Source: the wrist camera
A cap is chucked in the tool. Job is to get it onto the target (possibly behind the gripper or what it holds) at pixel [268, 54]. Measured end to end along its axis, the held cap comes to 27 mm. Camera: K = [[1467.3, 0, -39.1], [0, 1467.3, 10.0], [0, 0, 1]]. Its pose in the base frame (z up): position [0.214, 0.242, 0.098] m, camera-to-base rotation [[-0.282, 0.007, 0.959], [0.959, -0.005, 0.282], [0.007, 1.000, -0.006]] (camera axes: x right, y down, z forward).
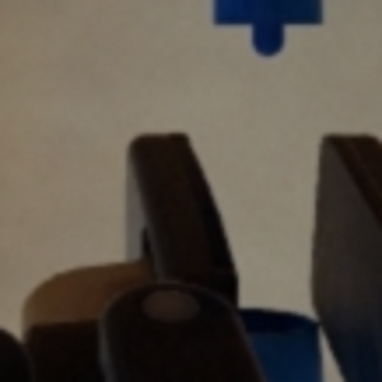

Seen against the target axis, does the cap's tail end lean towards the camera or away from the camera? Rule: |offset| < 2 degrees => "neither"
neither
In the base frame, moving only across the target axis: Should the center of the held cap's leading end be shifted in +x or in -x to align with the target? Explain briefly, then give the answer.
Move right ≈ 1.9 mm, along [-0.47, 0.88, 0.00]
Move away from the camera ≈ 3.7 mm, along [0.88, 0.47, 0.00]
x: 1.9 × -0.47 + 3.7 × 0.88 = 2.4 mm
Final answer: +x
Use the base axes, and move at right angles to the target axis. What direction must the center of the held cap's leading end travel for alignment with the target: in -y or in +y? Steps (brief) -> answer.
Move right ≈ 1.9 mm, along [-0.47, 0.88, 0.00]
Move away from the camera ≈ 3.7 mm, along [0.88, 0.47, 0.00]
y: 1.9 × 0.88 + 3.7 × 0.47 = 3.4 mm
Final answer: +y
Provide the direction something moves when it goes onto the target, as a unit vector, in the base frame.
[0.00, 0.00, -1.00]
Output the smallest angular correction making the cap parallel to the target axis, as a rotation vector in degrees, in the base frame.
[0, 0, 0]
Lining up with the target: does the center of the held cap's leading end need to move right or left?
Right
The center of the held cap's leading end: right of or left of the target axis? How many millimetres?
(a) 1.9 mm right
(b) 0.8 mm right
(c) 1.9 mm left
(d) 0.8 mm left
c
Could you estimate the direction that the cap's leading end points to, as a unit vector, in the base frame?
[-0.01, 0.00, -1.00]
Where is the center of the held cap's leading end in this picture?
[253, 320]
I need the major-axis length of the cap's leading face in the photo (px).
132
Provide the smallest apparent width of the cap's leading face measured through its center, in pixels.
27
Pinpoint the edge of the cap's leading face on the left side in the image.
[187, 318]
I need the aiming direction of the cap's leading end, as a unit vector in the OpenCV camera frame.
[-0.01, -1.00, 0.00]
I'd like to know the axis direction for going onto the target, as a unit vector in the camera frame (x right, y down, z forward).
[-0.01, -1.00, 0.01]
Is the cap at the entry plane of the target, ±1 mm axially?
No
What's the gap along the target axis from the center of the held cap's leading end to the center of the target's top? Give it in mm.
29.6 mm
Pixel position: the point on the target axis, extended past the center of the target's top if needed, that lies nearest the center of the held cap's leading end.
[270, 314]
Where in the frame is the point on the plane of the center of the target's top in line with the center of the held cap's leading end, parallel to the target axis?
[251, 55]
